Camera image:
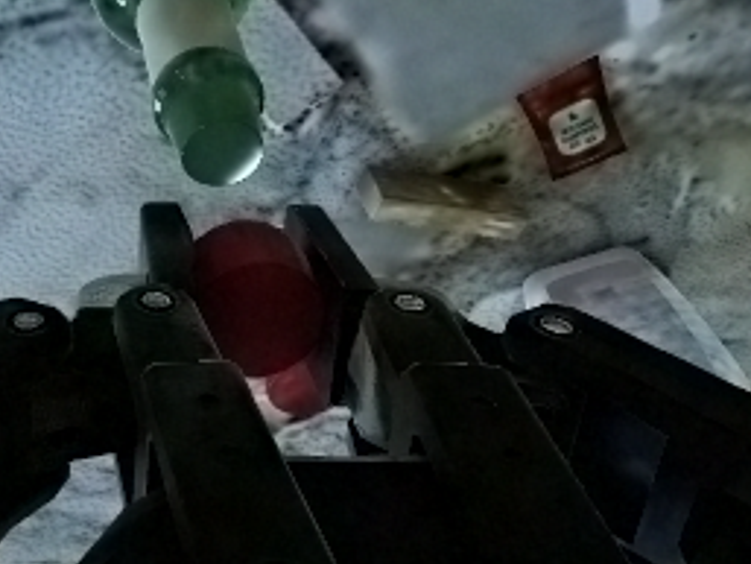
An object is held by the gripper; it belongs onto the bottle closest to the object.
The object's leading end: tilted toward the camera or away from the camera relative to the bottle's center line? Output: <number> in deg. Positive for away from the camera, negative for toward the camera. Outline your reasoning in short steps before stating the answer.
If it were straight, the object would be seen about 47° from end-on
It's seen about 34° from end-on
Its tail end leans 47 - 34 = 13° toward the camera, so its leading end points away from the camera
=> 13

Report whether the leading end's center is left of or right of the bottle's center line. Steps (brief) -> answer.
Leading end at (241, 275), bottle at (222, 154)
Gap along the axis ≈ 34.4 mm
Pushed straight on, it lands at (211, 158)
Its miss has a component of 11.4 px left
Scale that way ≈ 4.78 px/mm
Offset = 11.4 / 4.78 = 2.4 mm
=> Left
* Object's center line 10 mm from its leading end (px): (250, 306)
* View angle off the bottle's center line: 39°
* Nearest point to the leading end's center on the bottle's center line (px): (254, 270)
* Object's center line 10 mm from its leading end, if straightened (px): (252, 317)
